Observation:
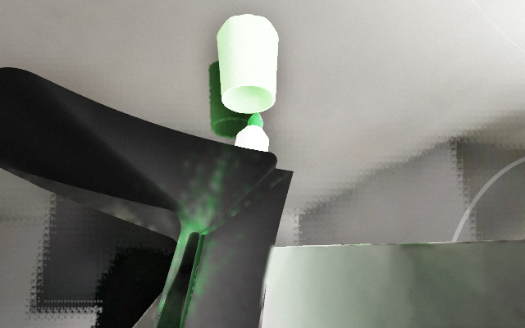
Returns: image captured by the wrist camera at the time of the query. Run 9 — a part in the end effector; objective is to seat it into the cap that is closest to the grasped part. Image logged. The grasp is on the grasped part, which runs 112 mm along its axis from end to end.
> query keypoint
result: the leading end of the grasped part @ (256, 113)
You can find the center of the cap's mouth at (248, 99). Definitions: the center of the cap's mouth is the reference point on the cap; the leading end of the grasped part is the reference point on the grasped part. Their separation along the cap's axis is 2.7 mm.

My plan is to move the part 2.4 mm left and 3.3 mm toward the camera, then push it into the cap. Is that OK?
Not yet. Swing the part's rear end 9° right and 7° away from the camera, pivoting on its leading end. Then make that move, and guide it straight in.
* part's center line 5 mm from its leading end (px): (254, 127)
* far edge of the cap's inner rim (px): (249, 112)
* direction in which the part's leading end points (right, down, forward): [0.13, -0.87, 0.47]
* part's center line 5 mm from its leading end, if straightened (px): (257, 128)
